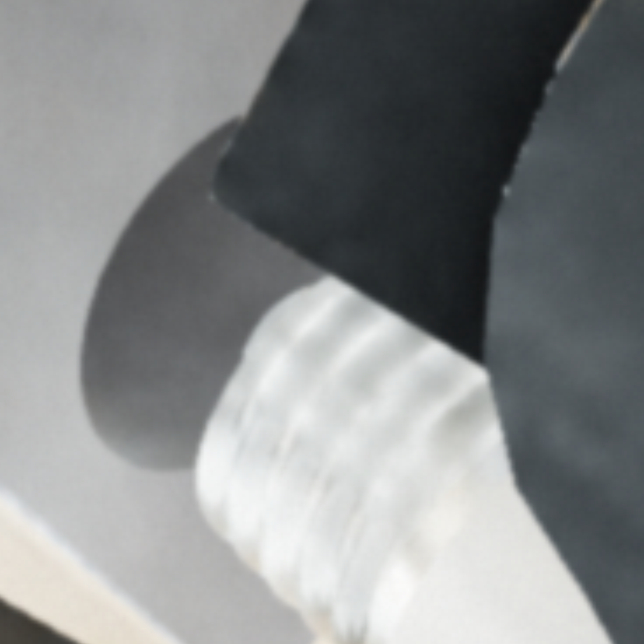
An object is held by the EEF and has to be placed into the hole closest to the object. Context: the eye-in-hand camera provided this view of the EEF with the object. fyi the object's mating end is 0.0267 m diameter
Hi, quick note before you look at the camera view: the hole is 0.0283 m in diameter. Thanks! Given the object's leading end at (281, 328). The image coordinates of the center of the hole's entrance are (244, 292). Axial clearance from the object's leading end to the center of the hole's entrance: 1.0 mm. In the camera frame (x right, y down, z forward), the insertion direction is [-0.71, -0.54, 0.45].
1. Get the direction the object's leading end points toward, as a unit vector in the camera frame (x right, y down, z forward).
[-0.65, -0.63, 0.43]
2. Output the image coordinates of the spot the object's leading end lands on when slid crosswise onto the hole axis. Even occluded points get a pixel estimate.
(254, 299)
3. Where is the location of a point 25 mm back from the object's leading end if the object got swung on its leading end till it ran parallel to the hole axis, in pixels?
(548, 516)
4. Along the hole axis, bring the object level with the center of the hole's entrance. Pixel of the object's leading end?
(271, 322)
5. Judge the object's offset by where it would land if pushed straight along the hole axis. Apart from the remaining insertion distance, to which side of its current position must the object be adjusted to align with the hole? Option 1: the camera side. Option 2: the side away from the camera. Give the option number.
1
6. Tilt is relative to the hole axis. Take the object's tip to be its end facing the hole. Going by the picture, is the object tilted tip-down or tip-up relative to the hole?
tip-up
